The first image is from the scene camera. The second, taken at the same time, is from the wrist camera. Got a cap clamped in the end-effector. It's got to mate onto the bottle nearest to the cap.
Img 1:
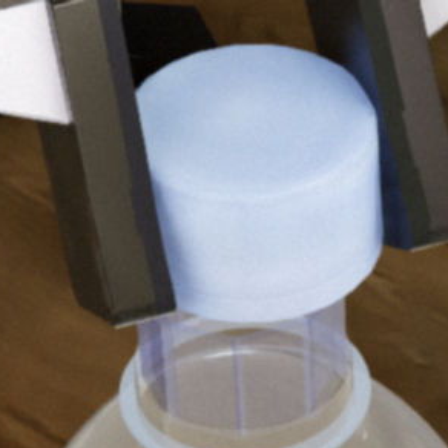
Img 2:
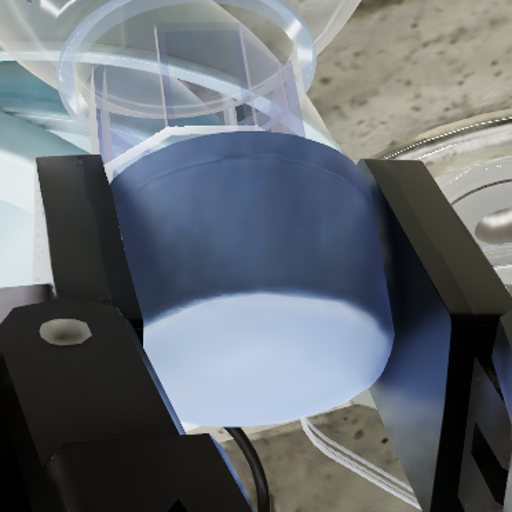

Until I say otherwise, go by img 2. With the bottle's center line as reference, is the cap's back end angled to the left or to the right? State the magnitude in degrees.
left, 1 deg

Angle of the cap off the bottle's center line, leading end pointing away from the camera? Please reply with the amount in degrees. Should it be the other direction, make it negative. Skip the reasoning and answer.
-1

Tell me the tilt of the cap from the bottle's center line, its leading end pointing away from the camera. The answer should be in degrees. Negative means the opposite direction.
-1

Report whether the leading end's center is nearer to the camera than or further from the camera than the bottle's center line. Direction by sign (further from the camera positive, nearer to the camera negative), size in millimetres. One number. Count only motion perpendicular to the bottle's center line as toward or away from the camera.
-0.7

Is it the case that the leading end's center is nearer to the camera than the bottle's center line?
yes

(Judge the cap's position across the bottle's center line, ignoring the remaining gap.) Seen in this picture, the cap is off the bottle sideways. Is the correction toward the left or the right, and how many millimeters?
Toward the left, 3.0 mm

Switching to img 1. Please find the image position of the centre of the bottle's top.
[238, 278]

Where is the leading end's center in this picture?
[256, 240]

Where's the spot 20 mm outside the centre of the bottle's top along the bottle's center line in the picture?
[230, 141]

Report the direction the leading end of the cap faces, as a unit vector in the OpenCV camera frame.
[0.00, 0.75, 0.66]

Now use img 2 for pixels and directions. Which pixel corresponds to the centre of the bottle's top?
[202, 191]

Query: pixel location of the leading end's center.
[232, 212]

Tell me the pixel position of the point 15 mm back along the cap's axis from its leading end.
[246, 334]

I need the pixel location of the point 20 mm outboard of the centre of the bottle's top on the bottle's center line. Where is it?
[222, 348]

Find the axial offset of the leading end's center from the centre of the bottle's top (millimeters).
3.9 mm

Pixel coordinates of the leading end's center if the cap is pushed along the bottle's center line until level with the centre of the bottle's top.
[228, 184]

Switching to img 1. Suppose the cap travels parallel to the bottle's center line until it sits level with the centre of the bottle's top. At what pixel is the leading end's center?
[257, 266]
